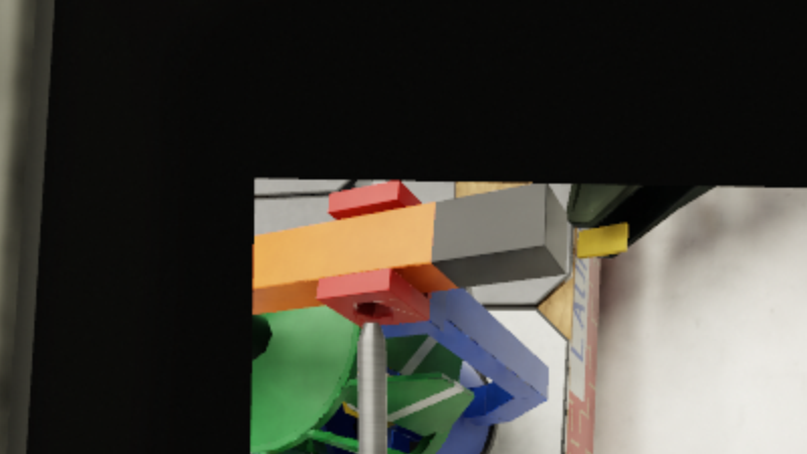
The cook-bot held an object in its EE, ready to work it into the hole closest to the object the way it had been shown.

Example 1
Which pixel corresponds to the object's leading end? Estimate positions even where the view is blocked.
[371, 322]
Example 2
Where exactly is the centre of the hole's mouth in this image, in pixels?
[373, 310]
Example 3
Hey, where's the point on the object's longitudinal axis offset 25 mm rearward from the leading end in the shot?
[372, 440]
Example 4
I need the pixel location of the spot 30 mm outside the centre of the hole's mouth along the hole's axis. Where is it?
[358, 446]
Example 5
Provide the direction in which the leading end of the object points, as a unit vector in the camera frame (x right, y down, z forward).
[-0.01, -1.00, 0.03]
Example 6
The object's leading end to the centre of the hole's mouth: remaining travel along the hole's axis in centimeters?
0.39 cm
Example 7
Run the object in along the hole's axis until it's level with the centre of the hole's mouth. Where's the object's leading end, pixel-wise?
[373, 305]
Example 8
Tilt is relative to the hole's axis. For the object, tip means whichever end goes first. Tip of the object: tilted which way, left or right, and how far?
7° to the left
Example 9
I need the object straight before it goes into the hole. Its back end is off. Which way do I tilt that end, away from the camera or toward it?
Toward the camera.
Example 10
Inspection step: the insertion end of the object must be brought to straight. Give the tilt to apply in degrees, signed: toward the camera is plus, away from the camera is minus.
-15°
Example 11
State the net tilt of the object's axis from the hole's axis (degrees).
17°
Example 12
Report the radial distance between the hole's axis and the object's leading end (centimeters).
0.28 cm
